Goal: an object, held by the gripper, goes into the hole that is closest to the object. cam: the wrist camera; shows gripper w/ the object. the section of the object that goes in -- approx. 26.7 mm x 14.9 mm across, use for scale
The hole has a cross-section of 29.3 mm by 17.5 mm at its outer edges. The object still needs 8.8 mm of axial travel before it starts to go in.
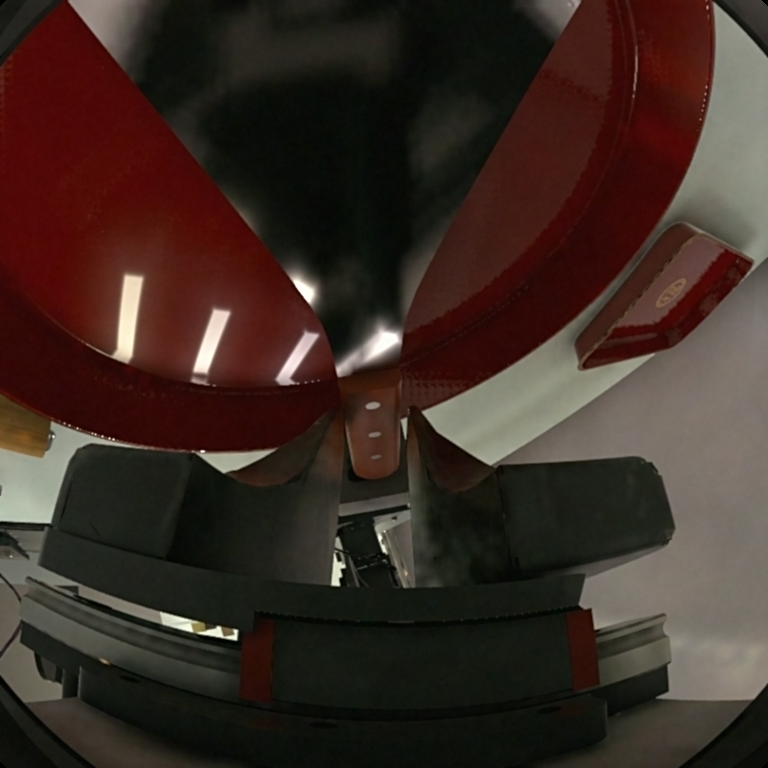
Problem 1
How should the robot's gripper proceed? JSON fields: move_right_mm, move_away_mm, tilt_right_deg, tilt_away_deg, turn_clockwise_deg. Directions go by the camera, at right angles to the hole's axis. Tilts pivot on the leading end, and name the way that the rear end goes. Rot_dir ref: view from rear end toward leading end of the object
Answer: {"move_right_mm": -4.7, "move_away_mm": 3.4, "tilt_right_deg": 1, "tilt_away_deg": 0, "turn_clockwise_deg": -2}
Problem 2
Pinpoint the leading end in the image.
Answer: (375, 467)
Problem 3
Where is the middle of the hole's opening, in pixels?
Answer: (368, 466)
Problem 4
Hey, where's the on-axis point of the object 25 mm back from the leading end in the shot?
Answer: (374, 454)
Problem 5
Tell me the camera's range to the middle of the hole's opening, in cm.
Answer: 24.0 cm
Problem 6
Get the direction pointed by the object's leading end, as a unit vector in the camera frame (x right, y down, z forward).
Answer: [0.00, 0.49, 0.87]
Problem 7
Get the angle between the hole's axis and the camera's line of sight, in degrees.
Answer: 17
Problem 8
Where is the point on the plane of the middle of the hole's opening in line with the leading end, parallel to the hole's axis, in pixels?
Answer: (376, 470)
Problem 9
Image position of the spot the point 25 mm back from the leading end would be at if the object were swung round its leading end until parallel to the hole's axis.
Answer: (375, 454)
